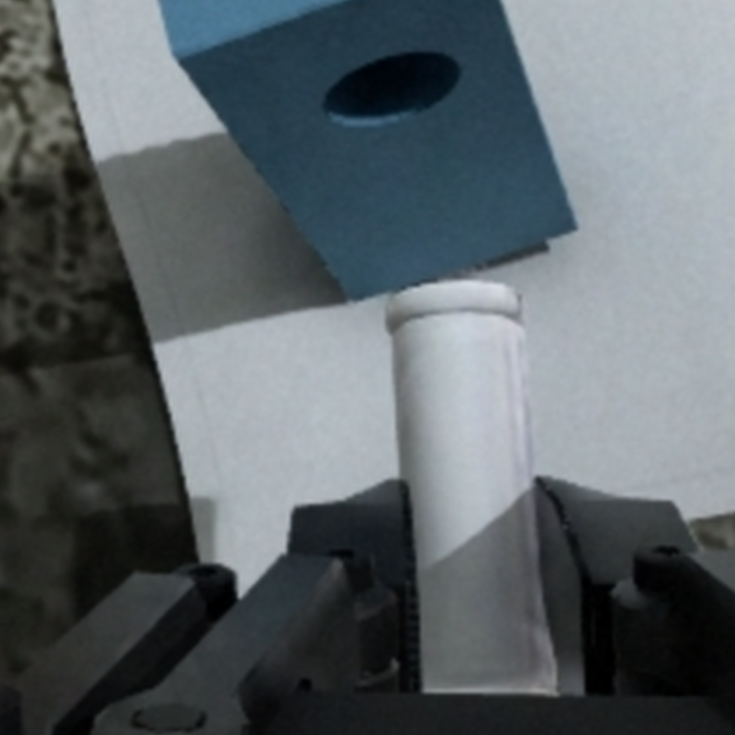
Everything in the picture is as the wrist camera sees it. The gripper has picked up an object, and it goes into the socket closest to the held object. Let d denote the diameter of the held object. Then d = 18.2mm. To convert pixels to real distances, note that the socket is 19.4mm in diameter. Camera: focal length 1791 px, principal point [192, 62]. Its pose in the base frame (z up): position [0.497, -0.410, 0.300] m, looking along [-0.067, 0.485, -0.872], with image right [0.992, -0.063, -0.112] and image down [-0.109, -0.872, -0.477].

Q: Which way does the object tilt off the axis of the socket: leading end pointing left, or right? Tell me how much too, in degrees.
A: 13 degrees right
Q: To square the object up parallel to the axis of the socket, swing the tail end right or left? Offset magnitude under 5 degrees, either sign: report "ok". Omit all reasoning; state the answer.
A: right
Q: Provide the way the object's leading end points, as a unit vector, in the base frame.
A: [0.06, 1.00, 0.07]
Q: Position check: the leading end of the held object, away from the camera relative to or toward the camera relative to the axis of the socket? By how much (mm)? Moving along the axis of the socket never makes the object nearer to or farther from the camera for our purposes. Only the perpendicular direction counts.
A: 6.4 mm away
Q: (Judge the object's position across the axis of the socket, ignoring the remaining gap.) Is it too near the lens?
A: No
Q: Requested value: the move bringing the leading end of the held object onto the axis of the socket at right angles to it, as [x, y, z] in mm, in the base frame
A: [-0.3, 0.0, 6.4]
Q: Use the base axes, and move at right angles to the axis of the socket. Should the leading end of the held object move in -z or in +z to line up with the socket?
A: +z
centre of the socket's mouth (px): [391, 90]
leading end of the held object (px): [454, 301]
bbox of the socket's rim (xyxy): [323, 51, 460, 126]
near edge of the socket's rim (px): [381, 58]
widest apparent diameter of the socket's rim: 143 px
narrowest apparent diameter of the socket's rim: 64 px
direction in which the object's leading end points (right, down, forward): [-0.01, -0.91, 0.42]
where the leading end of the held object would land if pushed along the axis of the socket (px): [394, 110]
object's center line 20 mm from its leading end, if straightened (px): [499, 445]
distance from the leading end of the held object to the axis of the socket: 6.4 mm
